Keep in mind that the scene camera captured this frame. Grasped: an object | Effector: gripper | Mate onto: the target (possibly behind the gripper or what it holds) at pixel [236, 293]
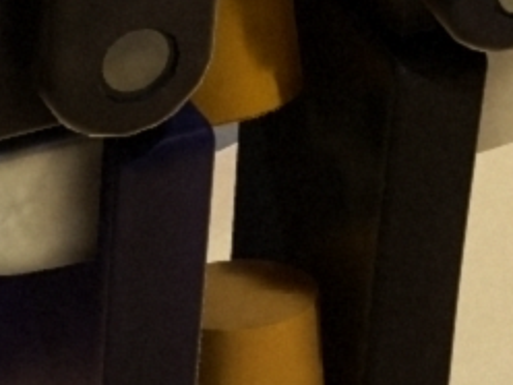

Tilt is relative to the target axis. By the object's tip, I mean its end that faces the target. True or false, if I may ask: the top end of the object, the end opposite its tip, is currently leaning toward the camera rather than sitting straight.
False

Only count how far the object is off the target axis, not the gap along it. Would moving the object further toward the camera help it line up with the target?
Yes

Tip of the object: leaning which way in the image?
Right

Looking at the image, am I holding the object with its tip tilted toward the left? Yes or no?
No

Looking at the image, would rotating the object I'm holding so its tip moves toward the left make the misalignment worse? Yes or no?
No

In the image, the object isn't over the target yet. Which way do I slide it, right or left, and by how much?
Right, 2.1 mm

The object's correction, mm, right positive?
2.1 mm

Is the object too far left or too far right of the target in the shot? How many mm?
Left, 2.1 mm
